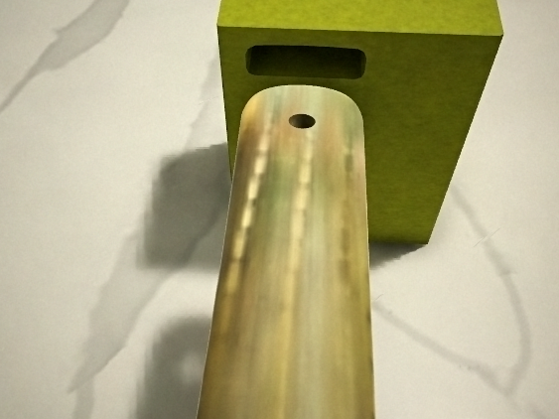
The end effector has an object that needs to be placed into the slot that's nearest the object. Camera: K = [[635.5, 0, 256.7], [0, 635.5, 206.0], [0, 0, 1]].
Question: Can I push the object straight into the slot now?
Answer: Not yet. Swing the object's back end 14° away from the viewer, pivoting on its leading end. Move the object 4.3 mm away from the viewer. Then guide it straight in.
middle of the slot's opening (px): (305, 61)
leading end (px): (303, 93)
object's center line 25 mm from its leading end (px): (299, 151)
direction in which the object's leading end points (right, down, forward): [0.09, -0.65, 0.76]
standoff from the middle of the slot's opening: 16.5 mm
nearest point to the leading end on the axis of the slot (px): (302, 105)
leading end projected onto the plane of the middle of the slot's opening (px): (305, 49)
